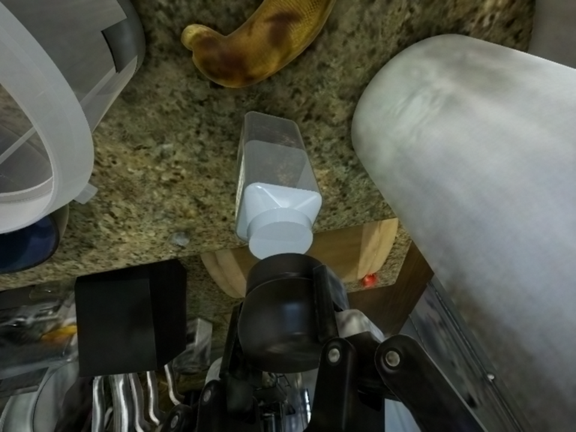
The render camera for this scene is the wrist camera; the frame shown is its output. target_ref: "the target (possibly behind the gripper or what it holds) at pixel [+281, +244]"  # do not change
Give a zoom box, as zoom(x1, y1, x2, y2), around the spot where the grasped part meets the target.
zoom(160, 170, 370, 380)
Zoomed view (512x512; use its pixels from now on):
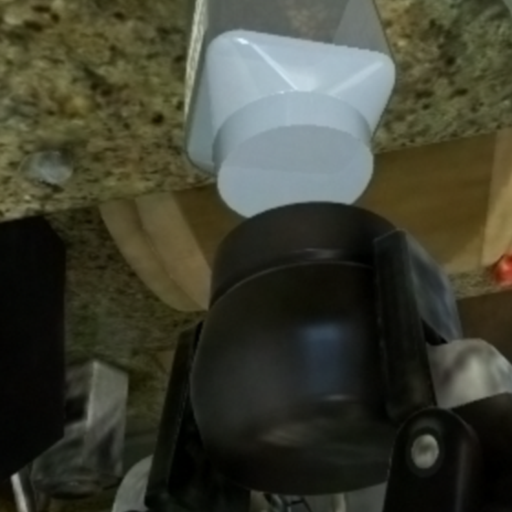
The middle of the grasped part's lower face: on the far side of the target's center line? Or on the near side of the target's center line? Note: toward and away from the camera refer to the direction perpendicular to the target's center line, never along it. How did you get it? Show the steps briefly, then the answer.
Leading end at (311, 263), target at (296, 181)
Gap along the axis ≈ 22.2 mm
Pushed straight on, it lands at (300, 191)
Its miss has a component of 10.4 px to the far side
Scale that way ≈ 2.33 px/mm
Offset = 10.4 / 2.33 = 4.5 mm
Final answer: Far side
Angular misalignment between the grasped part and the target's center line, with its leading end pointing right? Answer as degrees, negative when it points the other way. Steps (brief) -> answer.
Leading end at (311, 263)
30 mm back along its center line: (322, 388)
If it were straight, that would be at (331, 392)
The difference has a component of 8.4 px left
At about 4.9 px/mm, that's 8.4 / 4.9 = 1.7 mm
Its rear end leans asin(1.7 / 30) = 3° that way, so its leading end points right
Final answer: 3
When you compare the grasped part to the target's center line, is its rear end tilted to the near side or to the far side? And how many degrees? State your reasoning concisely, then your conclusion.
Leading end at (311, 263)
30 mm back along its center line: (322, 388)
If it were straight, that would be at (331, 392)
The difference has a component of 4.0 px to the near side
At about 1.81 px/mm, that's 4.0 / 1.81 = 2.2 mm
Its rear end leans asin(2.2 / 30) = 4° that way, so its leading end points to the far side
Final answer: Near side, 4°
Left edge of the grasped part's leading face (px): (213, 274)
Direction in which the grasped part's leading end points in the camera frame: [-0.07, -0.65, 0.75]
